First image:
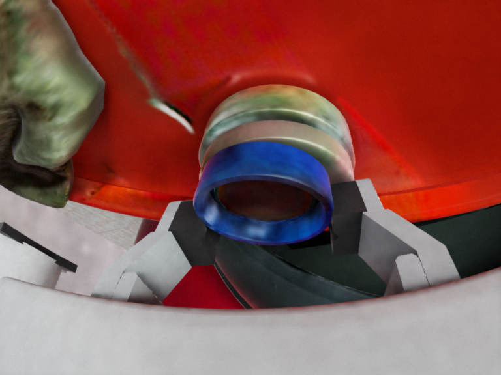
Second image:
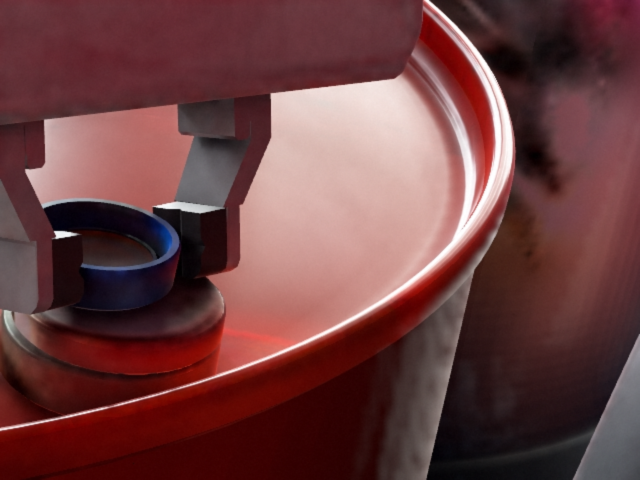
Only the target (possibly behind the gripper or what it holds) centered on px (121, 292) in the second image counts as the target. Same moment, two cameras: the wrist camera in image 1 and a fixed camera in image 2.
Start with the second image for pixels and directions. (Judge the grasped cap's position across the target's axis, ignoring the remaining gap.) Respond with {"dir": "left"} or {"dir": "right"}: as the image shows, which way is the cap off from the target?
{"dir": "left"}
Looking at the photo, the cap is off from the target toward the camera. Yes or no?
No
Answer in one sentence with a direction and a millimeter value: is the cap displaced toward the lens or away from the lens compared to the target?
It is displaced 4.7 mm away from the lens.
